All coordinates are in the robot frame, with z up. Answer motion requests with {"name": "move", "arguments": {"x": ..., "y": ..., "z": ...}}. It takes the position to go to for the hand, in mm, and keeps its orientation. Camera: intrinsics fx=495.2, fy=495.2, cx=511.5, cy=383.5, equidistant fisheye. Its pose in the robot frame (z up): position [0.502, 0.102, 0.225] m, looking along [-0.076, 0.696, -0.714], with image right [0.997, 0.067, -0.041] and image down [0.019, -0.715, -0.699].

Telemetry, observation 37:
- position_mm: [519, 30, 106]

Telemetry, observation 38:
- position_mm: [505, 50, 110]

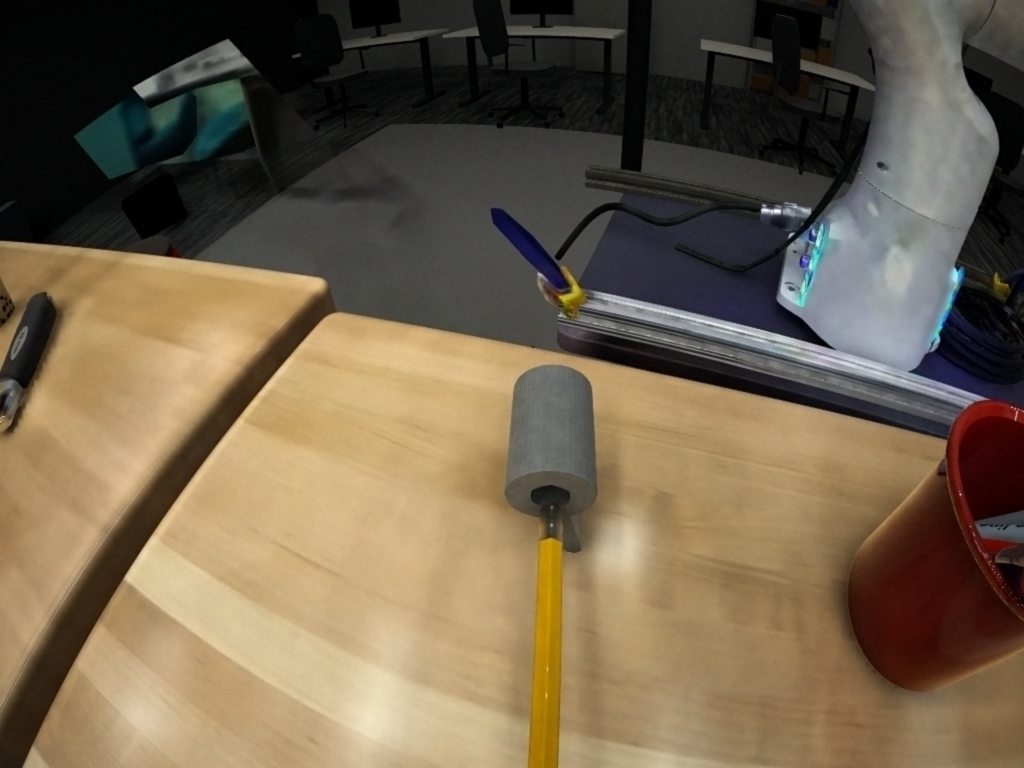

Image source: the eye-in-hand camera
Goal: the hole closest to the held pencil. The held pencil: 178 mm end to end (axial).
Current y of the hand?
50 mm
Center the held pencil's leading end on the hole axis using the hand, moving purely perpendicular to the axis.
{"name": "move", "arguments": {"x": 505, "y": 50, "z": 113}}
